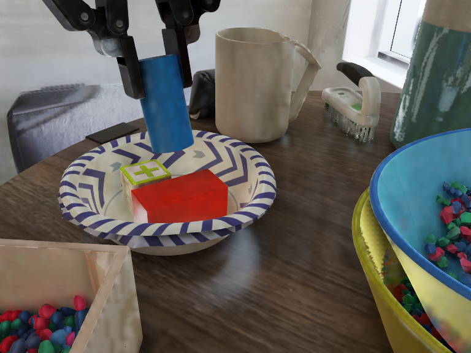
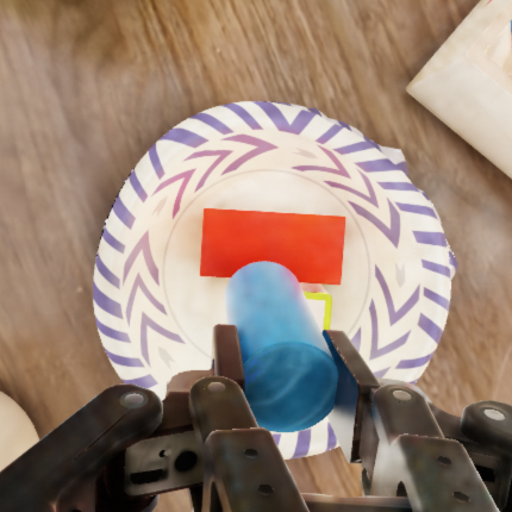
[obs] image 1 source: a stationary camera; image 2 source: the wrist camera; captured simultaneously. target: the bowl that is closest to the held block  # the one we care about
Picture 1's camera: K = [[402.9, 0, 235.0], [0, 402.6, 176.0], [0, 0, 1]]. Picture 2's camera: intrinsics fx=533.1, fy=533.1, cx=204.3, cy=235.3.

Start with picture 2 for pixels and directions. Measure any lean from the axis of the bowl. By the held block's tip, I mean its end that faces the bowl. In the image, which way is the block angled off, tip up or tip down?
Tip up
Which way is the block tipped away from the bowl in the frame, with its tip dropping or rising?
rising
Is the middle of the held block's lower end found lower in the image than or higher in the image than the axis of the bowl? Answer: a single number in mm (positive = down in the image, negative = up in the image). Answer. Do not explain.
0.4
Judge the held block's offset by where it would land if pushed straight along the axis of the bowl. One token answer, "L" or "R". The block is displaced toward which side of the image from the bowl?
L
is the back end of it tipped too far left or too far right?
right
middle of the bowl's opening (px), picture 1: x=171, y=171
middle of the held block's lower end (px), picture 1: x=173, y=146
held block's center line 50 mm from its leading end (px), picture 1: x=156, y=73
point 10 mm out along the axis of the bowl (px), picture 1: x=170, y=158
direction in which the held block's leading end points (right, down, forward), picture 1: [0.16, 0.92, 0.35]
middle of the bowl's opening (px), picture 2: x=266, y=287
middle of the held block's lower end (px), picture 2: x=262, y=296
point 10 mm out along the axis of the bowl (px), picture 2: x=268, y=291
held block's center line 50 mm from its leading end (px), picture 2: x=282, y=369
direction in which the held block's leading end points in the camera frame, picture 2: [-0.01, -0.31, 0.95]
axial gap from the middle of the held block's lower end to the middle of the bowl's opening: 18.7 mm
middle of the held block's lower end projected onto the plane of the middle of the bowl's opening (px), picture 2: x=259, y=288
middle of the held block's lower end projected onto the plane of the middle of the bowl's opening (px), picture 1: x=174, y=169
